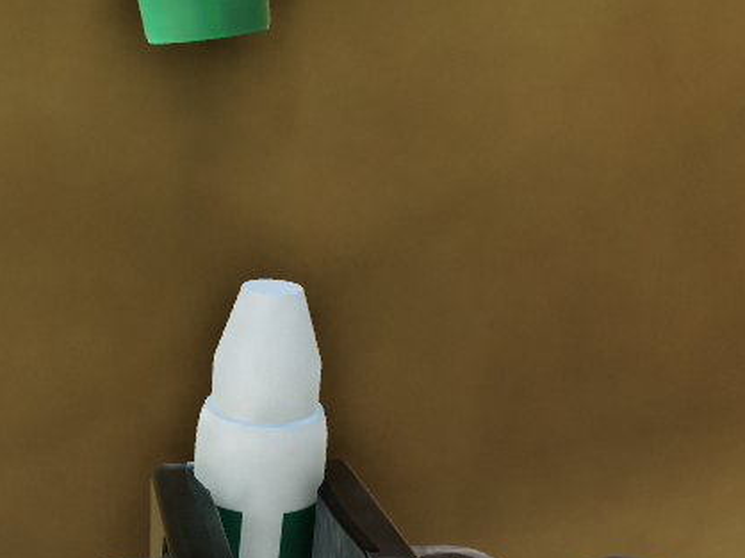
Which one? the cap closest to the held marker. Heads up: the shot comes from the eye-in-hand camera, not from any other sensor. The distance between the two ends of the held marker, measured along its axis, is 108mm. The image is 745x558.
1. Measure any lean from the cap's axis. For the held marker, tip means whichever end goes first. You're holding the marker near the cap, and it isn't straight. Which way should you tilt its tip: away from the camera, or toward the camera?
toward
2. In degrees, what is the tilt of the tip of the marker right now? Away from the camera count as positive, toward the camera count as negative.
+2°
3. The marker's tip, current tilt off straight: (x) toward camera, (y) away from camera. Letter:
y
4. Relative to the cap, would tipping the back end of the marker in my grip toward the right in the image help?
Yes
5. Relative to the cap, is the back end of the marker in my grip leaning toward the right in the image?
No
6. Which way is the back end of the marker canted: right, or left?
It's canted left.
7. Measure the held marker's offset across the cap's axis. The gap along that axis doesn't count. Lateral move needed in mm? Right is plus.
-4.5 mm
